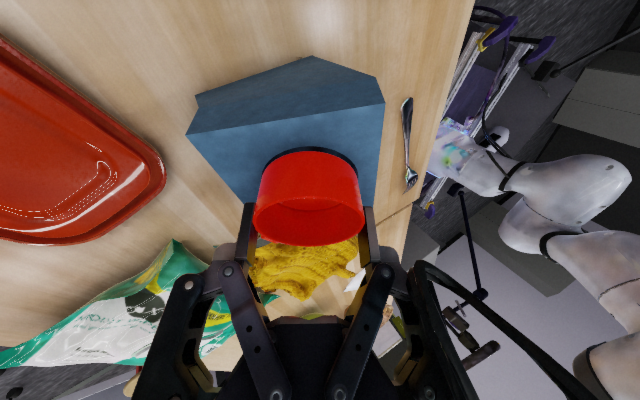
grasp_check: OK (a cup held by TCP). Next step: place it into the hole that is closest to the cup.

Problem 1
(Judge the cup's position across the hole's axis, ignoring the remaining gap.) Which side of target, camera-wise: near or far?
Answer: Near.
